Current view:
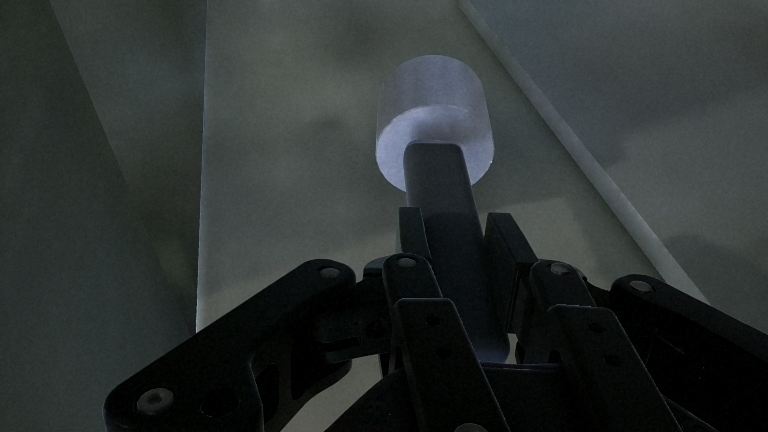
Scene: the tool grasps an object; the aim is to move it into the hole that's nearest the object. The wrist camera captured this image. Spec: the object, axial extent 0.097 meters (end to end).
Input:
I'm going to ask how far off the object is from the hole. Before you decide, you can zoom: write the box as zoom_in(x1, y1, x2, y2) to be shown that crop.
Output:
zoom_in(310, 40, 600, 330)
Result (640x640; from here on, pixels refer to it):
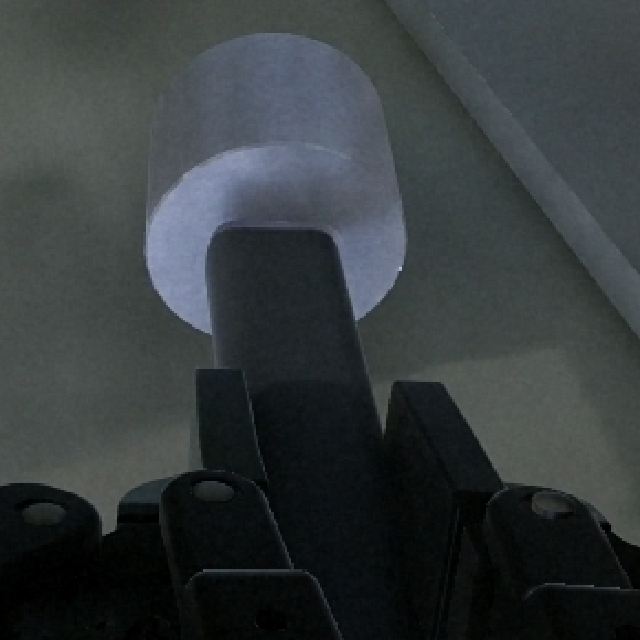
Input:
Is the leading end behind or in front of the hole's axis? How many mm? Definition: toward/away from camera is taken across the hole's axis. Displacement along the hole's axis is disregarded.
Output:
10.6 mm in front
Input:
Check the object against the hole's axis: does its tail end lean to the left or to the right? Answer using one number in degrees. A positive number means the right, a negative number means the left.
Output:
4
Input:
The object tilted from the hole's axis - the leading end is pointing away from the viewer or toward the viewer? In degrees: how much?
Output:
1° away
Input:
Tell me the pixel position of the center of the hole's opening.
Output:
(275, 254)
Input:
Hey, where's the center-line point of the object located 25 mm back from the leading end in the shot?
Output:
(284, 337)
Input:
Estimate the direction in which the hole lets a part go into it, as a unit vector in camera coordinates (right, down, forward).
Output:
[0.02, -0.72, 0.69]
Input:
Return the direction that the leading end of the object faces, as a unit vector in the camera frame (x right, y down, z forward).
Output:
[-0.04, -0.70, 0.71]
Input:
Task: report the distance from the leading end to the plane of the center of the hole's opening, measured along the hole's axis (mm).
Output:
10.5
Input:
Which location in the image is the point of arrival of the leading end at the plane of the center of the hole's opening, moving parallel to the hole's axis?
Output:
(266, 211)
